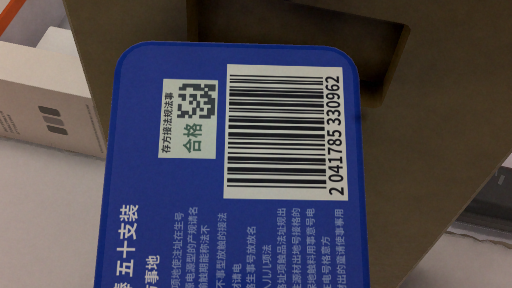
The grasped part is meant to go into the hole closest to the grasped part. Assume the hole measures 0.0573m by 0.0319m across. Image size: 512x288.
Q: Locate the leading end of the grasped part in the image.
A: (238, 68)
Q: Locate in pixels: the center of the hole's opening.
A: (289, 50)
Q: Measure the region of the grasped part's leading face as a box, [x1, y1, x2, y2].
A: [130, 35, 345, 93]
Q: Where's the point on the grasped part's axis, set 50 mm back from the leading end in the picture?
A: (233, 267)
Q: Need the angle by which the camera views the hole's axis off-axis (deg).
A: 44.0°
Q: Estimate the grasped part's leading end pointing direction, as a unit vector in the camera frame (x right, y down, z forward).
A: [0.01, -0.96, 0.29]
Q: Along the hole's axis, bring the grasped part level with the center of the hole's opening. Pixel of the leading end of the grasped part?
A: (246, 41)
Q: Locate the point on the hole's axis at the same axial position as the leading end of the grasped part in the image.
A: (282, 78)
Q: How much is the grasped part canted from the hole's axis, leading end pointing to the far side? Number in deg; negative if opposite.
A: -17.1
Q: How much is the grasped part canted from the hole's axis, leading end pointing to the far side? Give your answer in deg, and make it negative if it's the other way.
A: -17.1
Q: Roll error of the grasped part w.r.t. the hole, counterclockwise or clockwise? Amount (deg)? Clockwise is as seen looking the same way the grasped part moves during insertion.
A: clockwise, 0.7°
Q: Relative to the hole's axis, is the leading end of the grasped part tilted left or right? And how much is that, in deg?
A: left, 14.3°
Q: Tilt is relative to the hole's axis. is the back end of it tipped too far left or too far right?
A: right
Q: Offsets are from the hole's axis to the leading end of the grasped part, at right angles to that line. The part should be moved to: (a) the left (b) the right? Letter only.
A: b
